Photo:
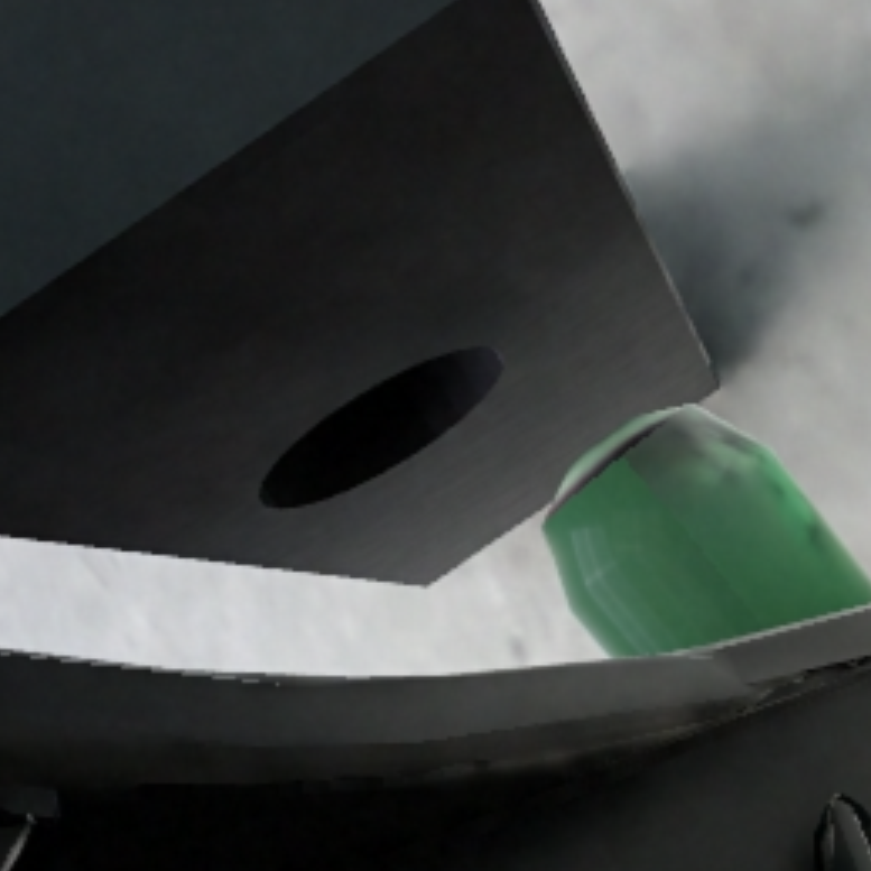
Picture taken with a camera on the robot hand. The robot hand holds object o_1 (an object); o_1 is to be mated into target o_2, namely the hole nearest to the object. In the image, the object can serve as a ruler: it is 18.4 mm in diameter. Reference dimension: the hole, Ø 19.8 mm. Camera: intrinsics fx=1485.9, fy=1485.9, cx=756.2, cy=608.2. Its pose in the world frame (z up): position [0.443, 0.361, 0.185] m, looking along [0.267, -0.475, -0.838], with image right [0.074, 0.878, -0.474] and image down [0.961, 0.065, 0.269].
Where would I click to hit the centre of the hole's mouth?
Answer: (385, 430)
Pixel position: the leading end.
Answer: (600, 444)
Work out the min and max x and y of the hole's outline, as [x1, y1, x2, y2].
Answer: [258, 346, 504, 509]
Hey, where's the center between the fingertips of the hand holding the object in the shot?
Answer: (806, 655)
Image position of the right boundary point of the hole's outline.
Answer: (503, 354)
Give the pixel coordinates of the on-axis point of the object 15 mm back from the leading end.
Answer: (733, 608)
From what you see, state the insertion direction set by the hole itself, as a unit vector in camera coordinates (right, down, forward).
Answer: [-0.56, -0.83, 0.05]
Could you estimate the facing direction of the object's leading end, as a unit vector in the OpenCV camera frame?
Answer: [-0.63, -0.78, -0.08]
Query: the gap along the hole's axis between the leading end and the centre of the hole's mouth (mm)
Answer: 9.5 mm
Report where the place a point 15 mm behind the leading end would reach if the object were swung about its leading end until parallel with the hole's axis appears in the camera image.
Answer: (717, 619)
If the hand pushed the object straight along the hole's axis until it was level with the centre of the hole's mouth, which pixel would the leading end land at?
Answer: (527, 333)
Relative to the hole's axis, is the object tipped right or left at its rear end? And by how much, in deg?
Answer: Right, 6°
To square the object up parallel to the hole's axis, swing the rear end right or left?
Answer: Left
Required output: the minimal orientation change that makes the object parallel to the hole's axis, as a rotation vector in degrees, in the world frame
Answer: [5, -7, 0]
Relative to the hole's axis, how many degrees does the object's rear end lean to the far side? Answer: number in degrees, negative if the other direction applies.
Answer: 7
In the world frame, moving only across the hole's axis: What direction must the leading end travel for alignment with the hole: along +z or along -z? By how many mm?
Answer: +z, 6.4 mm
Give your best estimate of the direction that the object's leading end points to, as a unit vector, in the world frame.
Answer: [-0.81, -0.56, 0.15]
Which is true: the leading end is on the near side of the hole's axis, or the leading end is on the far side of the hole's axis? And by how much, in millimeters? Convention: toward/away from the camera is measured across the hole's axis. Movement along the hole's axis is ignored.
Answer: Near side, 1.3 mm
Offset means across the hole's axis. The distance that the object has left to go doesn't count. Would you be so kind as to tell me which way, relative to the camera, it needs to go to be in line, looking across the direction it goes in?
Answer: Away from the camera
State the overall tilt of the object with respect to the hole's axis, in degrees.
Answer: 9°
